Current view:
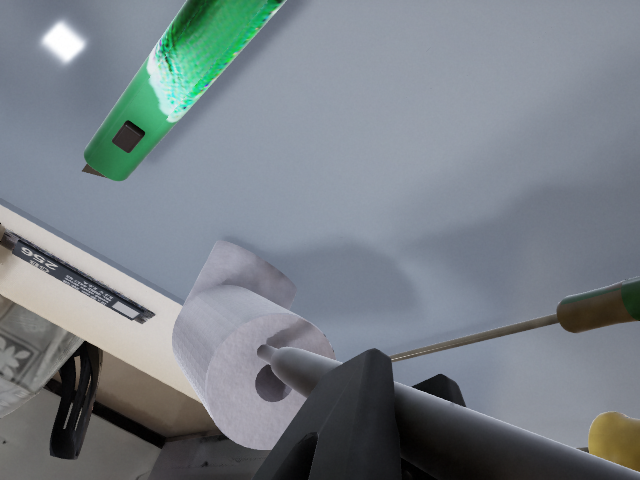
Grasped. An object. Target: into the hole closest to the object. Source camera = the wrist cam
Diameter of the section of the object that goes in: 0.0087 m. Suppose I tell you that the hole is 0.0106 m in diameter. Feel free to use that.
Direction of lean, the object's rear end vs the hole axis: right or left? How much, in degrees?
Left, 1 degree
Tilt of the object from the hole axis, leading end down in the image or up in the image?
Down
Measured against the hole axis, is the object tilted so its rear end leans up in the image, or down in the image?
Up
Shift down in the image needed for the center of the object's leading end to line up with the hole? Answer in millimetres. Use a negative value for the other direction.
9
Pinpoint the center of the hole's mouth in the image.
(274, 382)
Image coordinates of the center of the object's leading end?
(264, 352)
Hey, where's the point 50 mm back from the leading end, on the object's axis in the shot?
(338, 388)
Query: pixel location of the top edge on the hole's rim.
(274, 362)
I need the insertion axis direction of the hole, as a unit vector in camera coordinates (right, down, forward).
[-0.36, -0.06, 0.93]
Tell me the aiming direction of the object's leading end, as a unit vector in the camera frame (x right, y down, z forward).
[-0.35, 0.04, 0.94]
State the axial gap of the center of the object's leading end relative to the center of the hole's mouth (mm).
3 mm
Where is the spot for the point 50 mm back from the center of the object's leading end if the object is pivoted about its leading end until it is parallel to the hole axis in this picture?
(341, 413)
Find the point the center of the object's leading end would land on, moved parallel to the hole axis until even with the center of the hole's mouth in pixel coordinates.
(261, 349)
